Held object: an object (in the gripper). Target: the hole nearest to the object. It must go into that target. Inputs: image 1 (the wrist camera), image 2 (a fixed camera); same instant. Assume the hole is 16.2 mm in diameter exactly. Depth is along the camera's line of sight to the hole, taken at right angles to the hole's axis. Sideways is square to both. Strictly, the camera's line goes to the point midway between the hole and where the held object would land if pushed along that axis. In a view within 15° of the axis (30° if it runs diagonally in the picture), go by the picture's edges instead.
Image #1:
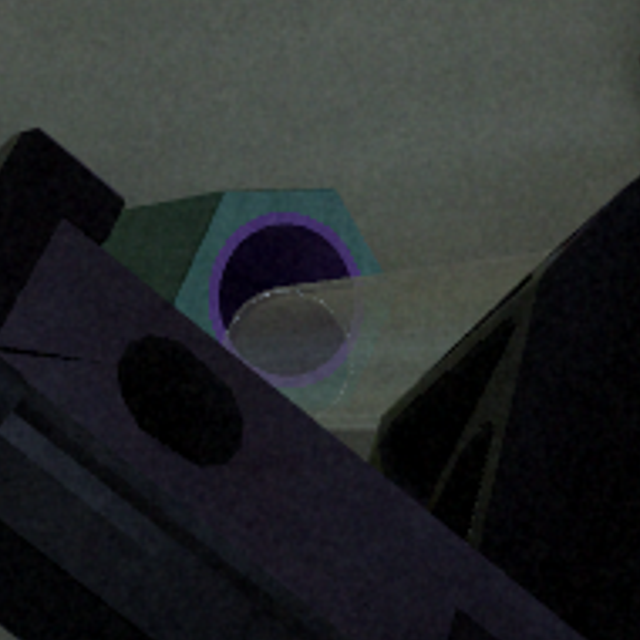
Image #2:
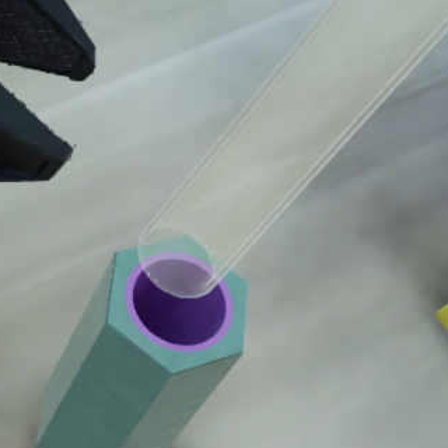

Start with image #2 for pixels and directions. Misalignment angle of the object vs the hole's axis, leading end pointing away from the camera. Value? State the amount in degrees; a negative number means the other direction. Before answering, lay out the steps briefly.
Leading end at (177, 260)
50 mm back along its center line: (338, 73)
If it were straight, that would be at (287, 80)
The difference has a component of 37.6 px away from the camera
At about 5.11 px/mm, that's 37.6 / 5.11 = 7.4 mm
Its back end leans asin(7.4 / 50) = 9° that way, so its leading end points toward the camera
Answer: -9
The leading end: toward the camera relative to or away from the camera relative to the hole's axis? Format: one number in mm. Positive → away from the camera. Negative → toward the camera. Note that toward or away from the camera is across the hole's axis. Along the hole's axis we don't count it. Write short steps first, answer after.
Image #2: leading end at (177, 260), hole at (180, 301)
Image #1: leading end at (288, 358), hole at (287, 299)
Let g be the gap along the axis, d the offset away from image #2's camera, and s the offset to the right in image #2
s ≈ -4.0 mm
In image #2 it looks 5.5 mm out along the axis: 0.55 g + 0.84 d + 0.02 s = 5.5
In image #1 it looks -0.5 mm out along the axis: 0.46 g - 0.73 d - 0.5 s = -0.5
Solving: g = 2.5 mm, d = 5.0 mm
Answer: 5.0
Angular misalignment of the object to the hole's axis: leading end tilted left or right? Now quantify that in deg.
Left, 6°
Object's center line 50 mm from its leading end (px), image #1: (449, 347)
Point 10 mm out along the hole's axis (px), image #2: (198, 272)
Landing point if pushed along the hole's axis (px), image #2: (173, 268)
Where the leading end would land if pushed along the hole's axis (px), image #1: (278, 358)
